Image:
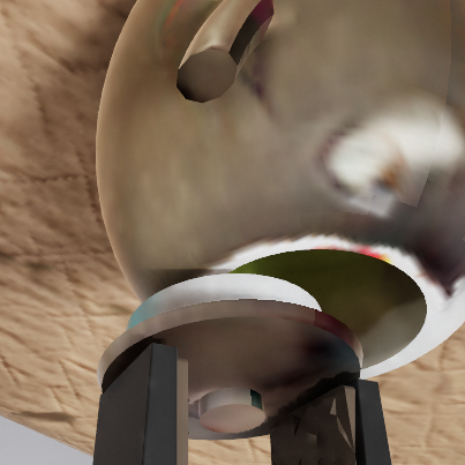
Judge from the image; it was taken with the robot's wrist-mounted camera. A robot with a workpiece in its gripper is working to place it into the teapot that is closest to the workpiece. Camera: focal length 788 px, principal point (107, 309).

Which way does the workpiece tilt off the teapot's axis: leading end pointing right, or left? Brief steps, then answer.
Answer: Leading end at (223, 331)
10 mm back along its center line: (228, 380)
If it were straight, that would be at (222, 379)
The difference has a component of 5.8 px right
At about 5.81 px/mm, that's 5.8 / 5.81 = 1.0 mm
Its rear end leans asin(1.0 / 10) = 6° that way, so its leading end points left
Final answer: Left

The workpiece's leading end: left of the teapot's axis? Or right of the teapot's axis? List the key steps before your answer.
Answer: Leading end at (223, 331), teapot at (309, 320)
Gap along the axis ≈ 2.5 mm
Pushed straight in, it lands at (223, 320)
Its miss has a component of 85.6 px left
Scale that way ≈ 5.63 px/mm
Offset = 85.6 / 5.63 = 15.2 mm
Final answer: Left

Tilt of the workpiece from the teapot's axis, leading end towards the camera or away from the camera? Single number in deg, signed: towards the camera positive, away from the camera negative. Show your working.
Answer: If it were straight, the workpiece would be seen about 56° from end-on
It's seen about 58° from end-on
Its rear end leans 58 - 56 = 2° away from the camera, so its leading end points towards the camera
Final answer: 2

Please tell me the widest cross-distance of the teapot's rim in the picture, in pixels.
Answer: 228

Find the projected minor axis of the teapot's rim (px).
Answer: 127

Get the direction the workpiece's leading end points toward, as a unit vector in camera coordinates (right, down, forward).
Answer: [0.00, -0.83, 0.56]

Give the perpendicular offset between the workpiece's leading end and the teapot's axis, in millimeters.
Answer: 15.2
